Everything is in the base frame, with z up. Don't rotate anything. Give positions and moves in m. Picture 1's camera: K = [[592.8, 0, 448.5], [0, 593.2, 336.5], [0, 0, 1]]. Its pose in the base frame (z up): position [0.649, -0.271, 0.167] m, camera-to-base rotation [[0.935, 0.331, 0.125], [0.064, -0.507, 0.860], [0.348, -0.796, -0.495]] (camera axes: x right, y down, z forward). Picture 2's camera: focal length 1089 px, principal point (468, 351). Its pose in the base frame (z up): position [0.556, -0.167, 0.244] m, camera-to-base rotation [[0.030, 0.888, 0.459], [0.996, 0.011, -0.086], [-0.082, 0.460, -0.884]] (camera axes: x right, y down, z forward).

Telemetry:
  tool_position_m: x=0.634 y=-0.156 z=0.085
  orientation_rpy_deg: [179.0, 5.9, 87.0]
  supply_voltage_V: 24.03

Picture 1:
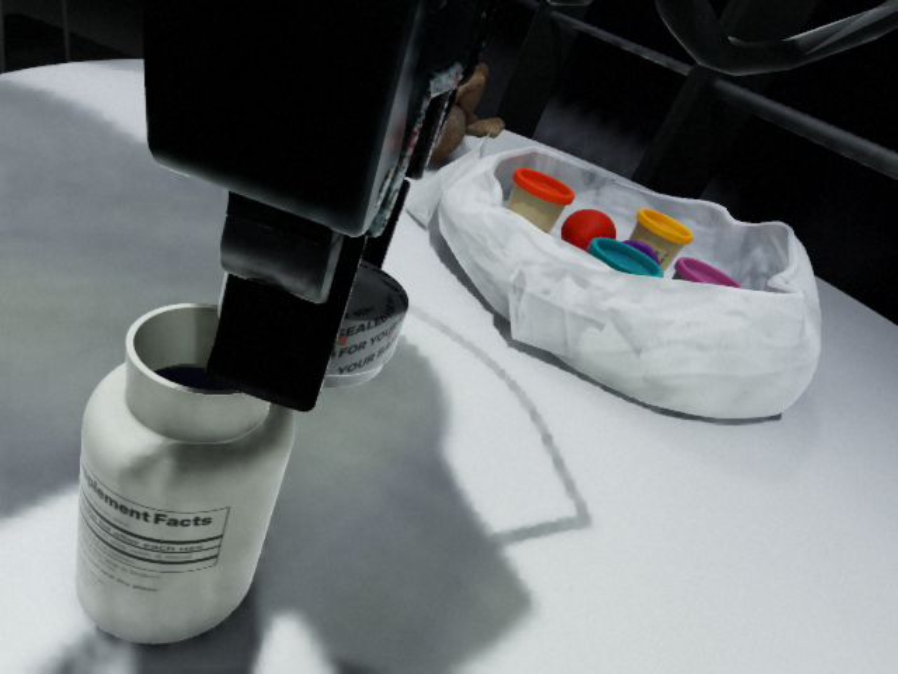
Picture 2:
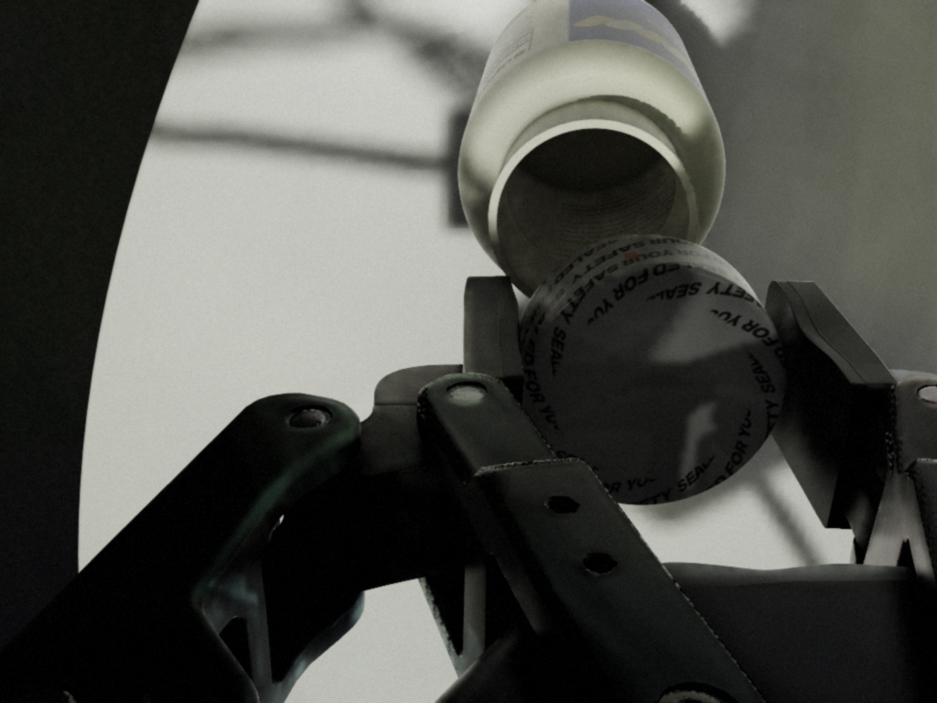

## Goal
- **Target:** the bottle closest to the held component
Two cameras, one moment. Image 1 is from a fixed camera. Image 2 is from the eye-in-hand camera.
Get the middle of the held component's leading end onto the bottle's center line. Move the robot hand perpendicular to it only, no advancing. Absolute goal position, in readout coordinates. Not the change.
x=0.615 y=-0.163 z=0.085

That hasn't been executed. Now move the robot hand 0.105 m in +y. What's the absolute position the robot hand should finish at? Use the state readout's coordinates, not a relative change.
x=0.634 y=-0.051 z=0.085

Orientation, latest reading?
[179.0, 5.9, 87.0]
